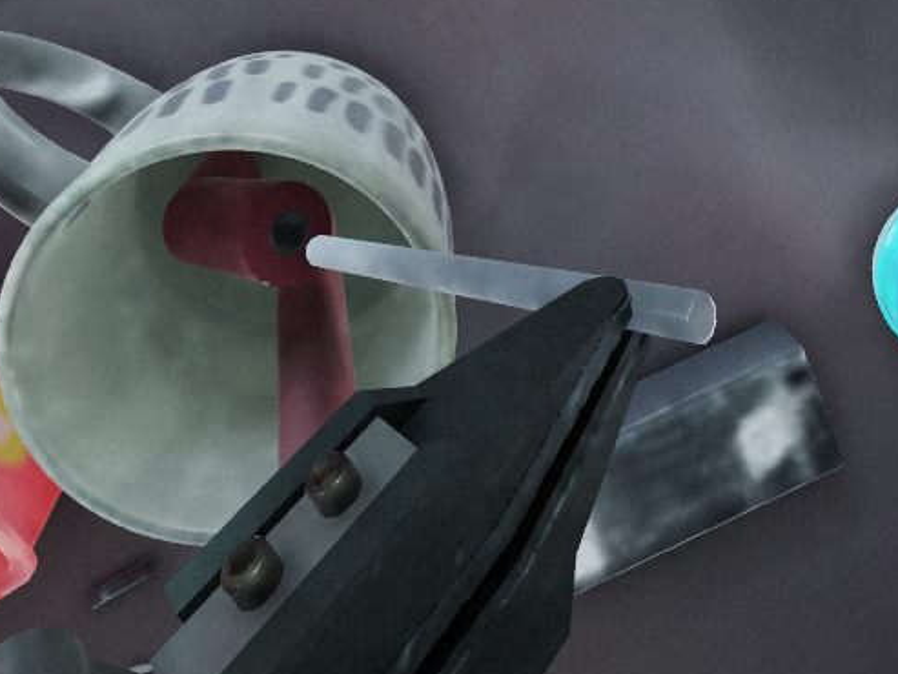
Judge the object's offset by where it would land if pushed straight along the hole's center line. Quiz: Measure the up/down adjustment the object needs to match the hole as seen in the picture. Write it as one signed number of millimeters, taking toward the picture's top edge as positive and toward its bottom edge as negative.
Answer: +2.8 mm

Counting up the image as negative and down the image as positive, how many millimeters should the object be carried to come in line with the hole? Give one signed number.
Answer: -2.8 mm

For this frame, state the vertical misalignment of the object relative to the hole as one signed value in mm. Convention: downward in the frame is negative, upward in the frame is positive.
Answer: -2.8 mm

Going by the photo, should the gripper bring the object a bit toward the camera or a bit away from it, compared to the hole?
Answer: A bit away from the camera, 2.6 mm.

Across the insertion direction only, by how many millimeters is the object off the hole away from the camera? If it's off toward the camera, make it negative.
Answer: -2.6 mm
